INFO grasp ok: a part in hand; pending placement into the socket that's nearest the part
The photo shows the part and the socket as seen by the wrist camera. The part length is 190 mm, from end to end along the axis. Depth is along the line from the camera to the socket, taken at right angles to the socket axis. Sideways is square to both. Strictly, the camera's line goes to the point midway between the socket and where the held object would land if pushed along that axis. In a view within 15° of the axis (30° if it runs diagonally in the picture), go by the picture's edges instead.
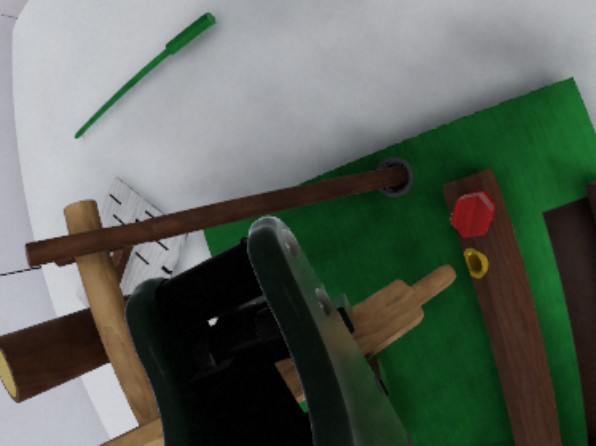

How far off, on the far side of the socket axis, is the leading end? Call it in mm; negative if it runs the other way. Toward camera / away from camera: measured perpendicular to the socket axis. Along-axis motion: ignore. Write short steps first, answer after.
Leading end at (450, 271), socket at (474, 263)
Gap along the axis ≈ 17.5 mm
Pushed straight in, it lands at (482, 255)
Its miss has a component of 10.6 px closer to the camera
Scale that way ≈ 1.42 px/mm
Offset = 10.6 / 1.42 = 7.5 mm
Final answer: -7.5

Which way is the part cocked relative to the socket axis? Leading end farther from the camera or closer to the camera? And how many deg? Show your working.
Leading end at (450, 271)
50 mm back along its center line: (346, 342)
If it were straight, that would be at (336, 323)
The difference has a component of 0.6 px closer to the camera
At about 0.74 px/mm, that's 0.6 / 0.74 = 0.8 mm
Its tail end leans asin(0.8 / 50) = 1° that way, so its leading end points farther from the camera
Final answer: farther, 1 degree

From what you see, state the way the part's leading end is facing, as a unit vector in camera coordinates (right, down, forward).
[0.82, -0.42, 0.39]
